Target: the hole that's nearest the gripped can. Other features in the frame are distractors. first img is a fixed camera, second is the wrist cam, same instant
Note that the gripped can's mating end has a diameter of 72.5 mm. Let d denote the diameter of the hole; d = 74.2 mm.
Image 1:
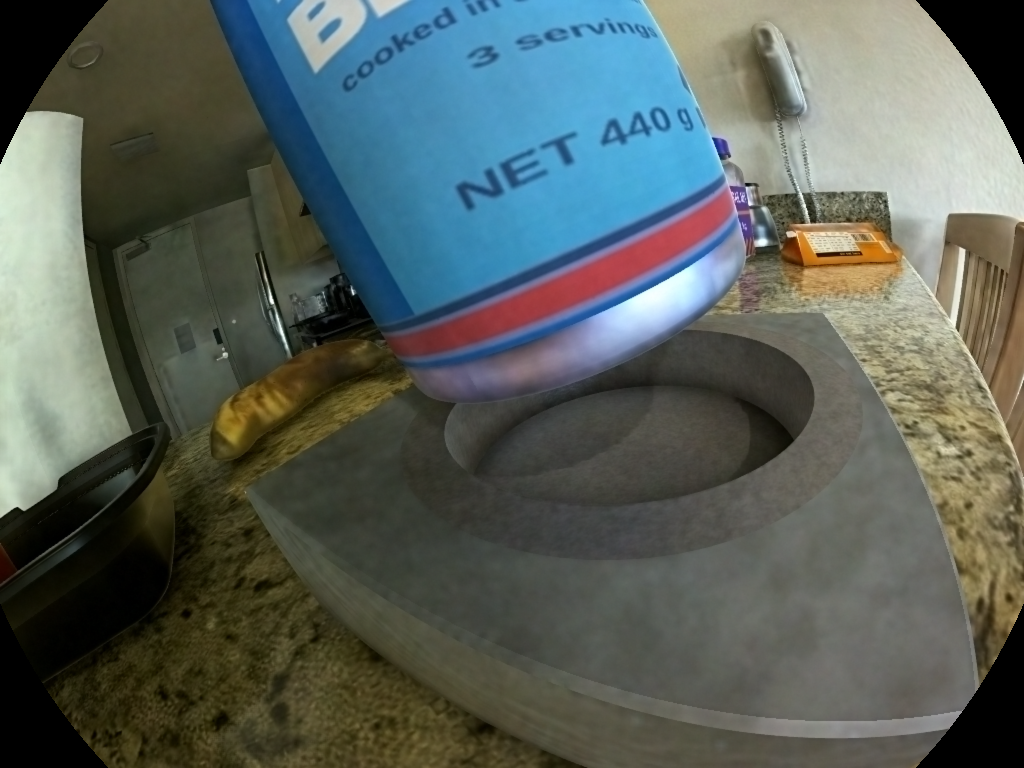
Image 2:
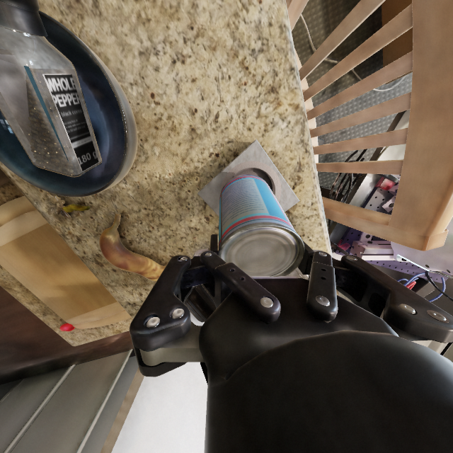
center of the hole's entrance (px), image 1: (625, 382)
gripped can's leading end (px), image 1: (572, 297)
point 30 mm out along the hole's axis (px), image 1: (600, 230)
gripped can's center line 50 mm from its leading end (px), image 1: (462, 80)
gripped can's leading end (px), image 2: (245, 198)
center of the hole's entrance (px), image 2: (250, 193)
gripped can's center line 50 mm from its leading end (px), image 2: (250, 218)
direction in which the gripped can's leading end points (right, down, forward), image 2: [-0.03, -0.60, 0.80]
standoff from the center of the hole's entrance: 1.74 cm
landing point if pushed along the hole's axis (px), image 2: (244, 196)
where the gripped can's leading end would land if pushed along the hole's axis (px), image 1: (587, 375)

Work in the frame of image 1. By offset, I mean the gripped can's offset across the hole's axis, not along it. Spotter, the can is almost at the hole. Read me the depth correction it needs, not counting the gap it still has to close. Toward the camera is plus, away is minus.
+7.1 mm

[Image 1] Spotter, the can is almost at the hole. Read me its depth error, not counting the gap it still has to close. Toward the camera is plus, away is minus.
-7.1 mm

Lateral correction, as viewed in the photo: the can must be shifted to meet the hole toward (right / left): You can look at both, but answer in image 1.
Right

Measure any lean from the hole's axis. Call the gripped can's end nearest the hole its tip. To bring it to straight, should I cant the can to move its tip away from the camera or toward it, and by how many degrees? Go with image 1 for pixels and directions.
Tip toward the camera, 8.8°

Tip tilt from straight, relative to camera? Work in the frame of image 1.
8.8° away from the camera.

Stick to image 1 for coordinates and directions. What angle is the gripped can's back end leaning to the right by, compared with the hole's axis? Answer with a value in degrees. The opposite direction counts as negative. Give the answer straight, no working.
-11.9

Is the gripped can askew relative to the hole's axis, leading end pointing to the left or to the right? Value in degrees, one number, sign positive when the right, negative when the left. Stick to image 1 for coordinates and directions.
11.9
